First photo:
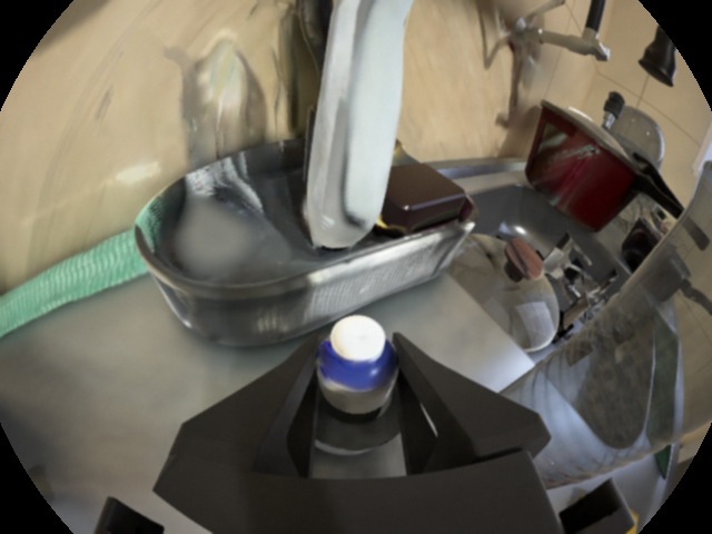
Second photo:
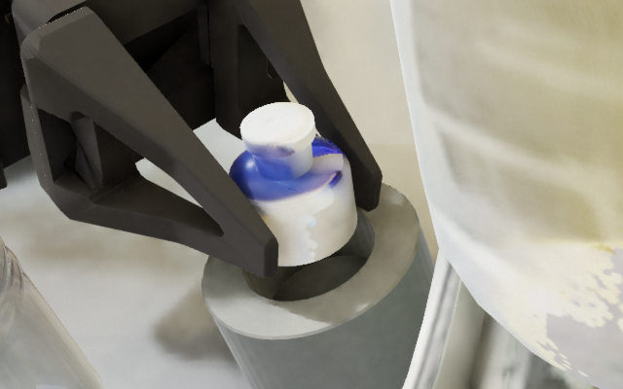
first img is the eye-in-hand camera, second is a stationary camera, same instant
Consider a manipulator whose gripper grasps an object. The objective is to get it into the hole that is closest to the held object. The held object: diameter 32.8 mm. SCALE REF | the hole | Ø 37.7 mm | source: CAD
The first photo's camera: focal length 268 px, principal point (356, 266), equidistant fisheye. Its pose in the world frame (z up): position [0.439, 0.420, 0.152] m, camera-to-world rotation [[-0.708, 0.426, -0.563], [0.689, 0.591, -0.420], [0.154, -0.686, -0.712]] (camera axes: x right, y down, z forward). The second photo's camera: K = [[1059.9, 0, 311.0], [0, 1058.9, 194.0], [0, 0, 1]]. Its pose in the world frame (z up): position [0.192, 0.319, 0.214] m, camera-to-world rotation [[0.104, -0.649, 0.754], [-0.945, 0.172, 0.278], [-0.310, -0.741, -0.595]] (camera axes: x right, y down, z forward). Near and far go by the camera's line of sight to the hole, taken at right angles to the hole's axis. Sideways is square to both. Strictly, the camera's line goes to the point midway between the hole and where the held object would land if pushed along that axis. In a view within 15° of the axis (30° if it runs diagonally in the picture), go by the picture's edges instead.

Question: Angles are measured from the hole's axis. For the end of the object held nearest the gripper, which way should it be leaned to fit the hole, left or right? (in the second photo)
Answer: left
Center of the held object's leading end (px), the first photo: (356, 379)
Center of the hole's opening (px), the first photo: (353, 385)
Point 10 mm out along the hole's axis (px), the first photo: (357, 378)
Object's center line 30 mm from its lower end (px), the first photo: (359, 341)
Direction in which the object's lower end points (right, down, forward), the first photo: [-0.02, 0.76, 0.65]
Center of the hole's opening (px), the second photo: (307, 250)
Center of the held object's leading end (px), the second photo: (296, 224)
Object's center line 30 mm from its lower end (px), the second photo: (277, 133)
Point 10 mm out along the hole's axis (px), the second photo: (296, 223)
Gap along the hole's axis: 9.4 mm
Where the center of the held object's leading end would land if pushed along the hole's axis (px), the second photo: (307, 250)
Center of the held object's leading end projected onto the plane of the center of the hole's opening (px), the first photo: (353, 385)
